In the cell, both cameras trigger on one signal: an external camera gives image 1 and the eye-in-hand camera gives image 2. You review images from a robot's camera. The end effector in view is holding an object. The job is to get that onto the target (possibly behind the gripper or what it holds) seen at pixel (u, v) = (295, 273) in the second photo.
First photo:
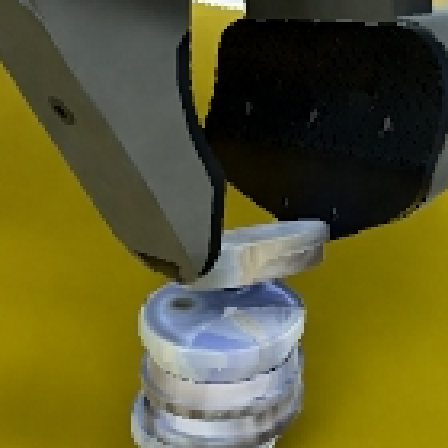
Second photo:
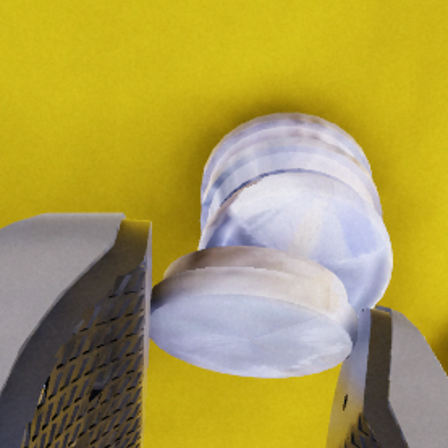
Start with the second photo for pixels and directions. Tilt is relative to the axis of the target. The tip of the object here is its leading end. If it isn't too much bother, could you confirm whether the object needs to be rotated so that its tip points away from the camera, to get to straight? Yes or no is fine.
Yes

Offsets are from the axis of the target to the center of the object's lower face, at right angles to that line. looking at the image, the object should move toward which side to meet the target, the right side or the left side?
the right side

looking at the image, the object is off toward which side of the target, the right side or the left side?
the left side

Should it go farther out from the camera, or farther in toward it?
Farther out from the camera, 1.0 mm.

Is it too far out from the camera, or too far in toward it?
Too far in toward the camera, 1.0 mm.

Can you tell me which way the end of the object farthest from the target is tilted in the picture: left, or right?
Left

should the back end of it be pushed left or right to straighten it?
right
